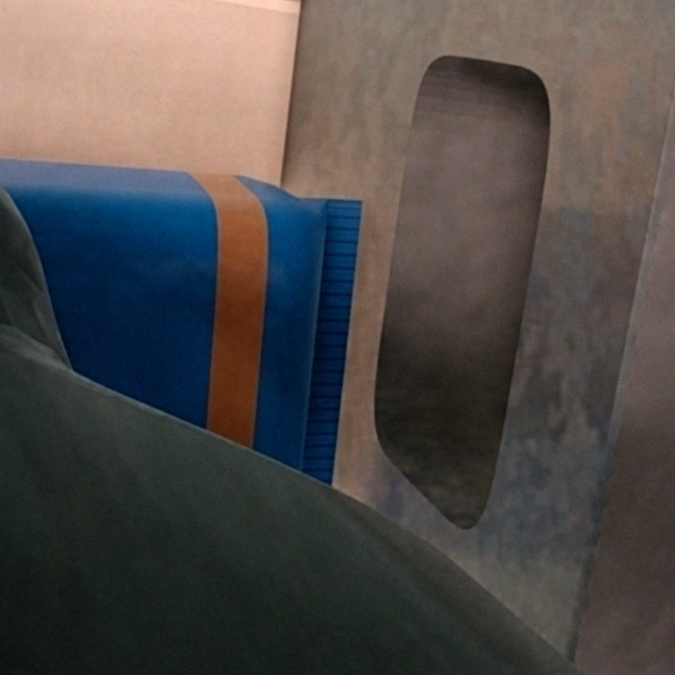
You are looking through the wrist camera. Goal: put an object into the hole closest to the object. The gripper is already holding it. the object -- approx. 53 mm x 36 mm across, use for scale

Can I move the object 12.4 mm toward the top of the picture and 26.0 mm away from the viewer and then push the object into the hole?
Not yet. That move goes the wrong way. Swing the object's rear end 3.4 degrees toward the viewer, pivoting on its leading end. Move the object 12.4 mm toward the top of the picture and 26.0 mm toward the viewer. Then slide it straight in.
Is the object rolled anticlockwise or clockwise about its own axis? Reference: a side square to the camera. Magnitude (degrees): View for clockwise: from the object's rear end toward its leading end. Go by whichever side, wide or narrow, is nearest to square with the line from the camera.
18.1 degrees clockwise
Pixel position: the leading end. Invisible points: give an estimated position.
(343, 370)
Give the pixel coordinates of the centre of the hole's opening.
(449, 284)
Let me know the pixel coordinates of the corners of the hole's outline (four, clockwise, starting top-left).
(420, 50), (564, 71), (482, 555), (366, 438)
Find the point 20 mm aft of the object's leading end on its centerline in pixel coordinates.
(208, 369)
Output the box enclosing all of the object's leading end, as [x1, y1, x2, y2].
[327, 213, 361, 517]
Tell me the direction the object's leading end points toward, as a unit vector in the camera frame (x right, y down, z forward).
[0.93, 0.02, 0.37]
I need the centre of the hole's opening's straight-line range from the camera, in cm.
14.9 cm
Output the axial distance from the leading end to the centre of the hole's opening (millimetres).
4.3
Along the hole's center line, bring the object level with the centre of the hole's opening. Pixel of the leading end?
(370, 371)
